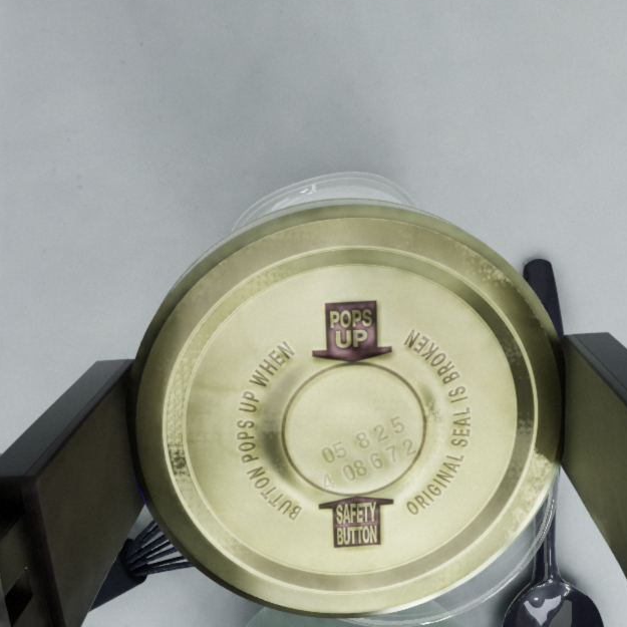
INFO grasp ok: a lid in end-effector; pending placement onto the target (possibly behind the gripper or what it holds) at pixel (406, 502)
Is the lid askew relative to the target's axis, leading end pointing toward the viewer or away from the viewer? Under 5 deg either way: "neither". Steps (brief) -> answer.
If it were straight, the lid would be seen about 27° from end-on
It's seen about 24° from end-on
Its back end leans 27 - 24 = 3° toward the viewer, so its leading end points away from the viewer
=> neither
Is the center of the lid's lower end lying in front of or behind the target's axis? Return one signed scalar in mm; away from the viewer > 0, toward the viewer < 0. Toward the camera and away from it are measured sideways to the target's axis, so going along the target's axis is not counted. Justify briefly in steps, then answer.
Leading end at (346, 405), target at (406, 502)
Gap along the axis ≈ 8.1 mm
Pushed straight on, it lands at (341, 385)
Its miss has a component of 130.7 px toward the viewer
Scale that way ≈ 4.95 px/mm
Offset = 130.7 / 4.95 = 26.4 mm
=> -26.4
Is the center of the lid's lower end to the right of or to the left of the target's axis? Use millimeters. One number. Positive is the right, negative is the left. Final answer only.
-5.3
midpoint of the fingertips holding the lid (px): (350, 393)
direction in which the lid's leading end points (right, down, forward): [-0.06, -0.25, 0.97]
